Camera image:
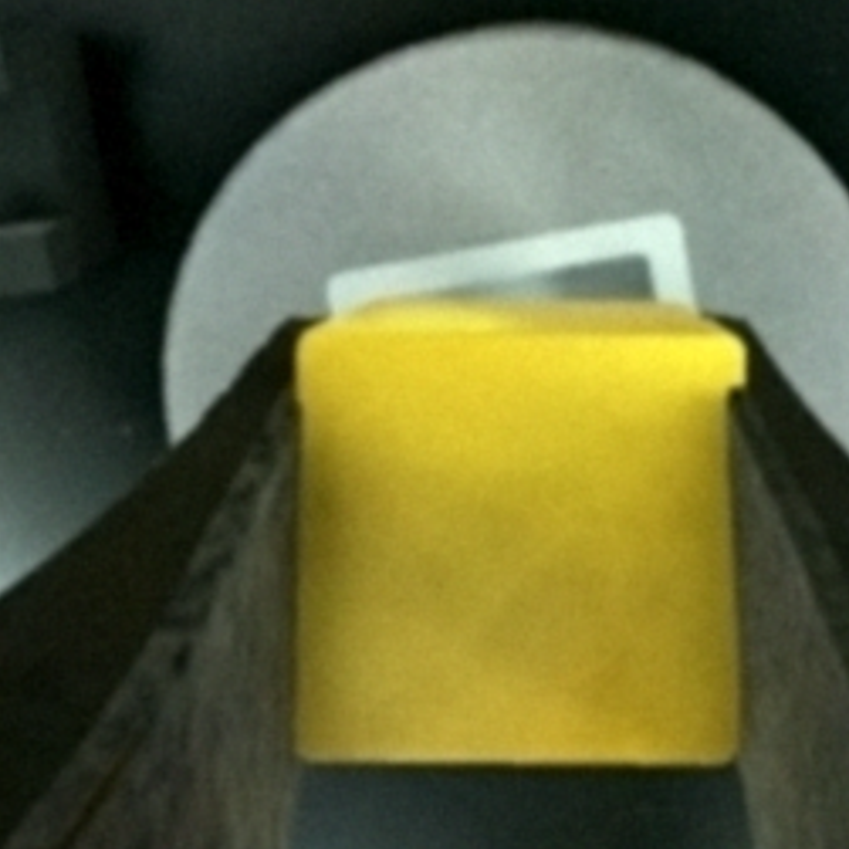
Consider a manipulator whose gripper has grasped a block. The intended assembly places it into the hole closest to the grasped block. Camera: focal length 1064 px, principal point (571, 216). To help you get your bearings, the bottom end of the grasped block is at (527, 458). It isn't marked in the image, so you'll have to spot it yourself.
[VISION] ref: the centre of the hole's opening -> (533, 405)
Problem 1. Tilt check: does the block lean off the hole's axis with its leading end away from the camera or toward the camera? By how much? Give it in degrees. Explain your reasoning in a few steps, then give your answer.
Leading end at (527, 458)
30 mm back along its center line: (518, 543)
If it were straight, that would be at (510, 620)
The difference has a component of 72.7 px toward the camera
At about 11.28 px/mm, that's 72.7 / 11.28 = 6.4 mm
Its back end leans asin(6.4 / 30) = 12° that way, so its leading end points away from the camera
Answer: Away, 12 deg

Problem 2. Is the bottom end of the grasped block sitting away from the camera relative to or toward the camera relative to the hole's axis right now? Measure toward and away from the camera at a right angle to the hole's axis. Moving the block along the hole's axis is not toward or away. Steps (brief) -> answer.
Leading end at (527, 458), hole at (533, 405)
Gap along the axis ≈ 25.9 mm
Pushed straight in, it lands at (536, 373)
Its miss has a component of 32.7 px toward the camera
Scale that way ≈ 7.12 px/mm
Offset = 32.7 / 7.12 = 4.6 mm
Answer: Toward

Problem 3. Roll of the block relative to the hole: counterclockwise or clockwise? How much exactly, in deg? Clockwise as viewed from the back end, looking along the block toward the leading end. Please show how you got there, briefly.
Across its leading end, its midline runs from (362, 456) to (691, 460)
Matched to the hole, that would run from (365, 490) to (688, 426)
So it's rolled about 12° clockwise
Answer: Clockwise, 12 deg

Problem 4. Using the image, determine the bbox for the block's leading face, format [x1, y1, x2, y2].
[360, 297, 693, 618]

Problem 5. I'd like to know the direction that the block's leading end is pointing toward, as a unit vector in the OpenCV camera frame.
[-0.02, 0.00, 1.00]

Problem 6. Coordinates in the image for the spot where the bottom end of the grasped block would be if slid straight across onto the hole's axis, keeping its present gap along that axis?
(524, 497)
